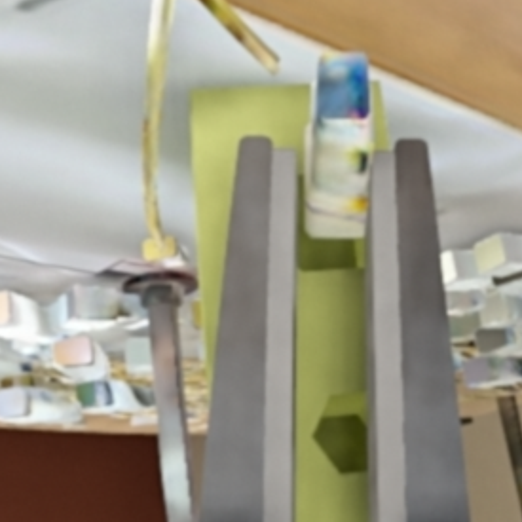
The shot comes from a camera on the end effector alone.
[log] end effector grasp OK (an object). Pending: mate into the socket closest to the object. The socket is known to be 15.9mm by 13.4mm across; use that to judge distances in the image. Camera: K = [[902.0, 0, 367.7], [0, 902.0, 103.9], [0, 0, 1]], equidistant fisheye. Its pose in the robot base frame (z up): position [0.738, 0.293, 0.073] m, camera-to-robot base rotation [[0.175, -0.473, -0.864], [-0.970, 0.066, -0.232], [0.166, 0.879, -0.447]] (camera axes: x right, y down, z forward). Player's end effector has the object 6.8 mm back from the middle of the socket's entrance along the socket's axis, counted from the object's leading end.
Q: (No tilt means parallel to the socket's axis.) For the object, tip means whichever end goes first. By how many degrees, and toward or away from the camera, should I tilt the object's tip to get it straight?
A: 4.1 degrees, away from the camera.

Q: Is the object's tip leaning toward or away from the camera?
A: It's leaning toward the camera.

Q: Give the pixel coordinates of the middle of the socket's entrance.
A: [331, 220]

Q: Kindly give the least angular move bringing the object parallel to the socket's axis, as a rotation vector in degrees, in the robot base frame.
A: [0, -6, -3]

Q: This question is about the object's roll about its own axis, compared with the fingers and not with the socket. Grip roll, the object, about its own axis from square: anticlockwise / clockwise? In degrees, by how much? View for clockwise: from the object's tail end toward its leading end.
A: anticlockwise, 1.0 degrees

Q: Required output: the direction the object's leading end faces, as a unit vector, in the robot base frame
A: [-0.99, -0.10, 0.10]

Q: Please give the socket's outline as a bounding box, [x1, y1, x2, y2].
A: [283, 170, 381, 272]

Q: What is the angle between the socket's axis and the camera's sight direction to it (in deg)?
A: 21.5 degrees

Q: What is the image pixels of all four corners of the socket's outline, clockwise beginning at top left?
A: [283, 175], [368, 170], [381, 266], [293, 272]

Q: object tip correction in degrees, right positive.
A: -5.1

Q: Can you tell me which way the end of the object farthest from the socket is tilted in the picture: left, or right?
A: Left

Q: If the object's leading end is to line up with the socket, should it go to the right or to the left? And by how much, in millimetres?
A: 0 mm

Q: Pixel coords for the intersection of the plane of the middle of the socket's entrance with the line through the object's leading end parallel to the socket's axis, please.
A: [331, 220]

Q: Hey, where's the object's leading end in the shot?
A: [335, 203]

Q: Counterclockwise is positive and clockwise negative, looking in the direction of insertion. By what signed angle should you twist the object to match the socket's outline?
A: +5.7°
